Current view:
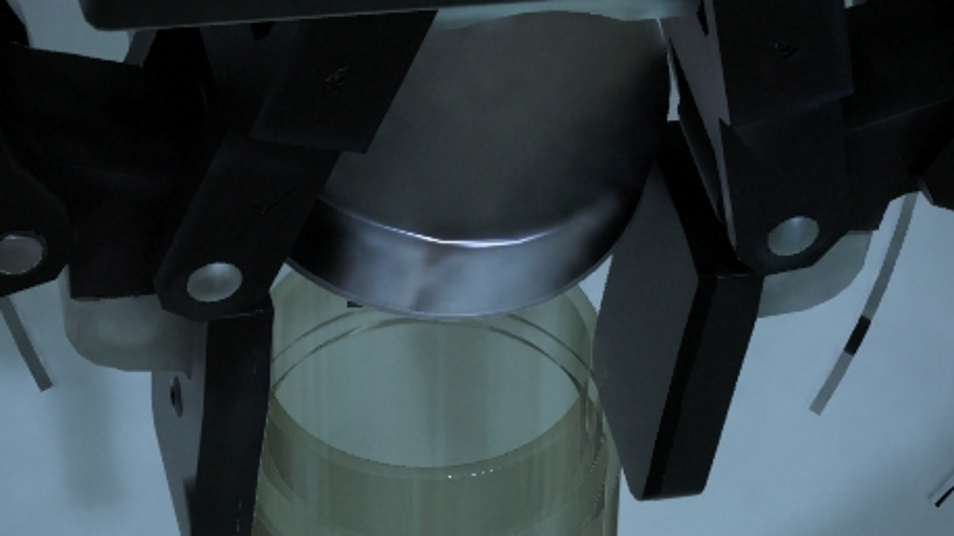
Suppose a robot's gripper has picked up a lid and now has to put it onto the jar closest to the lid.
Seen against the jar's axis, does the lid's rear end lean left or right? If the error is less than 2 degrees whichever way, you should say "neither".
right
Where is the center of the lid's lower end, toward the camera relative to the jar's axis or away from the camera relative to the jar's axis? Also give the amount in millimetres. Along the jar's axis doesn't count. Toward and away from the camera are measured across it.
0 mm
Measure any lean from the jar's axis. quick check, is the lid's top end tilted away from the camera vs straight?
no
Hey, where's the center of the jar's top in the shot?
(427, 347)
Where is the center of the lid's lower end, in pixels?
(430, 133)
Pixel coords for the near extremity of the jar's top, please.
(426, 478)
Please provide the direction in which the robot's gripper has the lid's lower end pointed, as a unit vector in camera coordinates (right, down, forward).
[-0.18, 0.49, 0.85]
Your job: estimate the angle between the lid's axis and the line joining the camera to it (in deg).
36 degrees
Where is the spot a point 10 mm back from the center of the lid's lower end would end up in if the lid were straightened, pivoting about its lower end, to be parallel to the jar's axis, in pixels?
(430, 56)
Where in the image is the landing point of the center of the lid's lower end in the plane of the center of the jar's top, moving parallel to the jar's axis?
(429, 350)
